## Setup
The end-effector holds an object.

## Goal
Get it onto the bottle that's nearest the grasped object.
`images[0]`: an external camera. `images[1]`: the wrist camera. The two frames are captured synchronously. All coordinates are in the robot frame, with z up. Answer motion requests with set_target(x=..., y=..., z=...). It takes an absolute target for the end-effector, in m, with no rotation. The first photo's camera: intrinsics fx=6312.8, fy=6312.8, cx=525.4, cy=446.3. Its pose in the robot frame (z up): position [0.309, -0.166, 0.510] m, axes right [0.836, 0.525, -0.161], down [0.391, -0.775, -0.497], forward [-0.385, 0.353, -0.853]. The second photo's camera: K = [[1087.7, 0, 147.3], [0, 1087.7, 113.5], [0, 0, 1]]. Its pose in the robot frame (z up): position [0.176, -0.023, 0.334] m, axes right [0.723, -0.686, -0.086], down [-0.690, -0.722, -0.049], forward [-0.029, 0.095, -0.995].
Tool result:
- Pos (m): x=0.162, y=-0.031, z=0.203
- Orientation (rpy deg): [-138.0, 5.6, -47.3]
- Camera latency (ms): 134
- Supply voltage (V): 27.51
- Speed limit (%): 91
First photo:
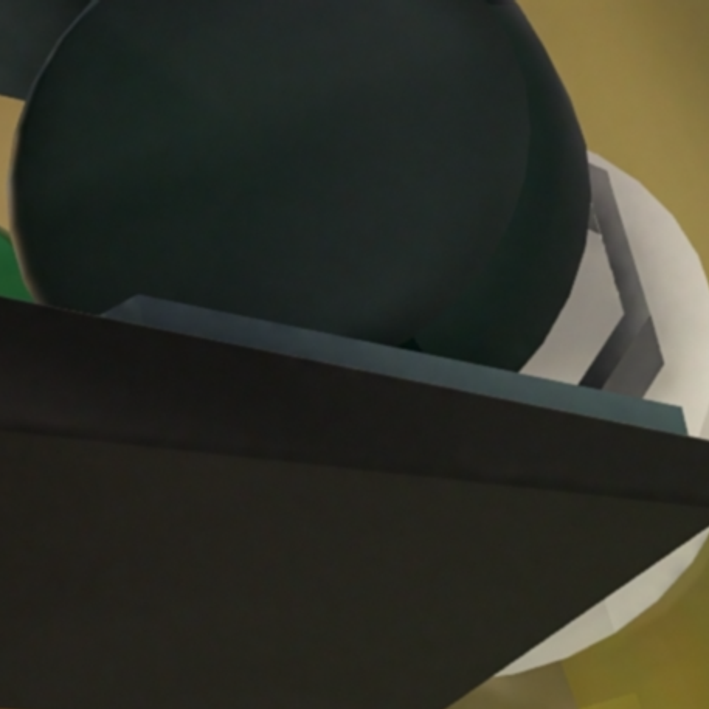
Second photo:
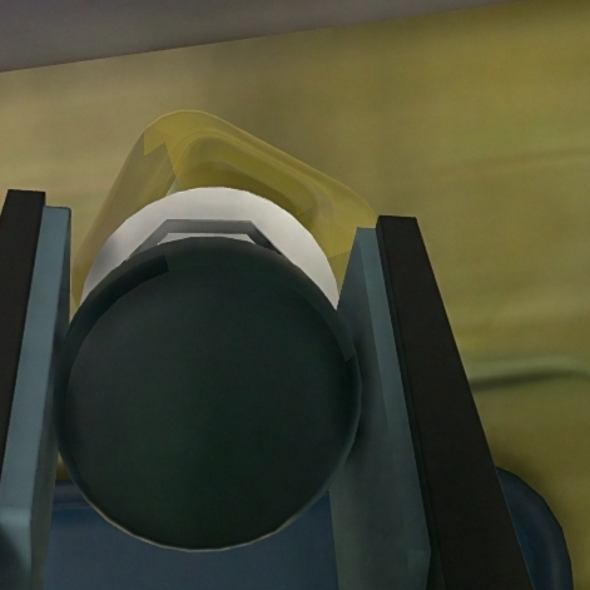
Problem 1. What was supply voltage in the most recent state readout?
27.51 V
